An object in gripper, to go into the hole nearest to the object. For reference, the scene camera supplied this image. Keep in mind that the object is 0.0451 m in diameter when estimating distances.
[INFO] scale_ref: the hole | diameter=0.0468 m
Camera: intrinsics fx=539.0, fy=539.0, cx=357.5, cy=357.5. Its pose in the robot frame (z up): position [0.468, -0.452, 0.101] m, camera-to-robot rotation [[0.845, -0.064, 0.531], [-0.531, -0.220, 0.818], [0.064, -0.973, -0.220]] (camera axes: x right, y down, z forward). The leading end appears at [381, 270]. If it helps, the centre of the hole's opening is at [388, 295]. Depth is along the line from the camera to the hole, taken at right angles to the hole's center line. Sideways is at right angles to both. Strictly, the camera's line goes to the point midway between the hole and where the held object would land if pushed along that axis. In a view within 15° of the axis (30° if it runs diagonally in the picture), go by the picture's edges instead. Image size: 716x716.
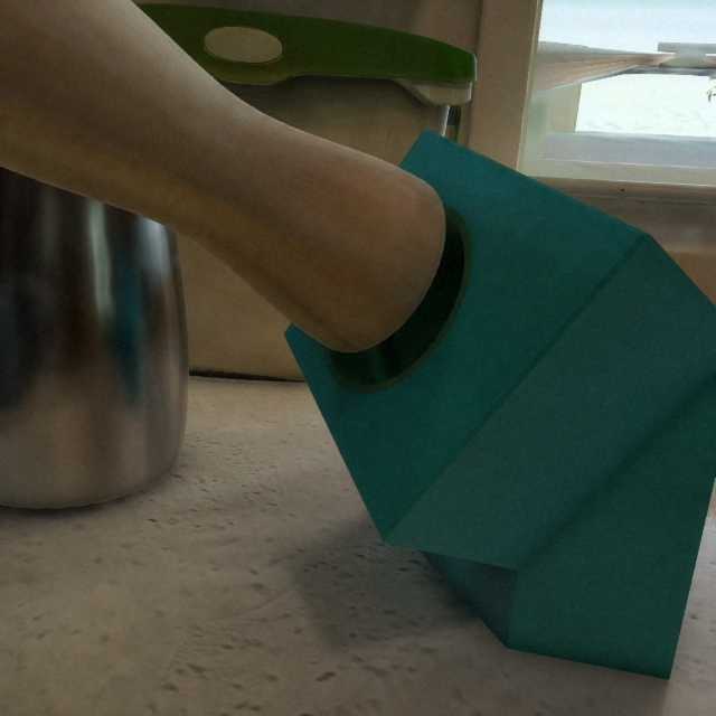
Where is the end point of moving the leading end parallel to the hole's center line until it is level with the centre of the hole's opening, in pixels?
[392, 277]
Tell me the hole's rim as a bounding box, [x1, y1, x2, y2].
[328, 209, 464, 385]
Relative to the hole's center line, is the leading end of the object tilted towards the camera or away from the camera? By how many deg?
0°
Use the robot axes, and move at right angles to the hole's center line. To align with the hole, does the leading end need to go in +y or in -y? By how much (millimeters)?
1.4 mm -y
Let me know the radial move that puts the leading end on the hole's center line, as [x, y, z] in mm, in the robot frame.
[-1.9, -1.4, -4.3]
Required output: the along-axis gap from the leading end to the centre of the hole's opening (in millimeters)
4.1
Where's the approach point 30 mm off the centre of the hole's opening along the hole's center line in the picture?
[289, 238]
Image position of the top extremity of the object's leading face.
[426, 190]
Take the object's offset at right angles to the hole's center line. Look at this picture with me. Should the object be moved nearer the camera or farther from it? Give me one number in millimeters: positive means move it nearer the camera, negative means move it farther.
+2.3 mm
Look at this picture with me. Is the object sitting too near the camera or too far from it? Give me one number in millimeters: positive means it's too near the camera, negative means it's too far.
-2.3 mm
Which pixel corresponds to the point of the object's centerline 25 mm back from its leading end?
[298, 221]
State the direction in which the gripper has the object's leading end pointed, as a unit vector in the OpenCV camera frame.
[0.74, 0.33, 0.58]
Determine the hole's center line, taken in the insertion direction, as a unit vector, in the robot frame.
[0.91, 0.00, -0.41]
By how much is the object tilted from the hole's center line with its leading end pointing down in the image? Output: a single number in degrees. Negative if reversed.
-1
